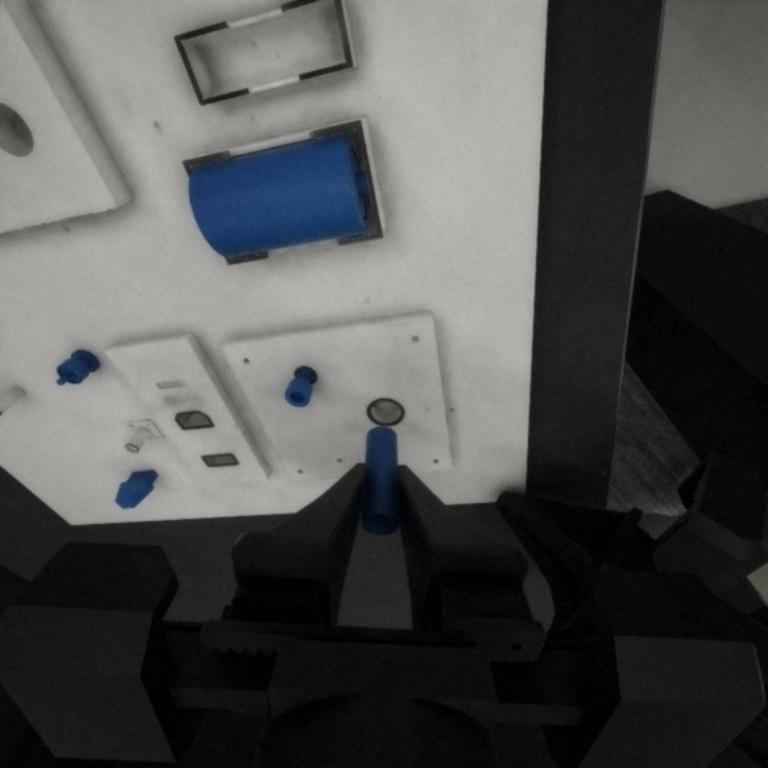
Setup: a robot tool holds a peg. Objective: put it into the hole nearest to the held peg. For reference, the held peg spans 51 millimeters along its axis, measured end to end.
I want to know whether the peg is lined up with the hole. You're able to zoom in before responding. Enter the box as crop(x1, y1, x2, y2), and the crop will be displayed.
crop(260, 360, 470, 570)
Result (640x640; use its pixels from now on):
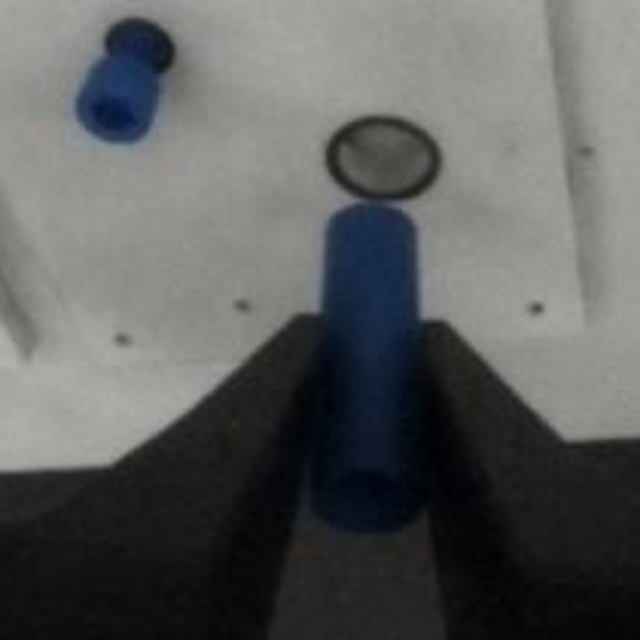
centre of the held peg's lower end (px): (371, 233)
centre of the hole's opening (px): (383, 160)
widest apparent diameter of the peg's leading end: 94 px
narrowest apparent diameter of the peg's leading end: 65 px
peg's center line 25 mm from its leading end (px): (368, 352)
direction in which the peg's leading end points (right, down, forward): [0.02, -0.63, 0.78]
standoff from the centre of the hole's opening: 22.1 mm
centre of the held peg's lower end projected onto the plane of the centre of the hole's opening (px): (380, 147)
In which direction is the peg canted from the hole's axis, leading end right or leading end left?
left
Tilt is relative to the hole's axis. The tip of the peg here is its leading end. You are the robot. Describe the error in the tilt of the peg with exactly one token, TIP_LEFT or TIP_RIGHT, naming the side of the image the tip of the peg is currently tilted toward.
TIP_LEFT
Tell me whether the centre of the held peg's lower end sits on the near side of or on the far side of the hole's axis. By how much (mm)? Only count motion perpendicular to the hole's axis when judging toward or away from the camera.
near side, 3.2 mm
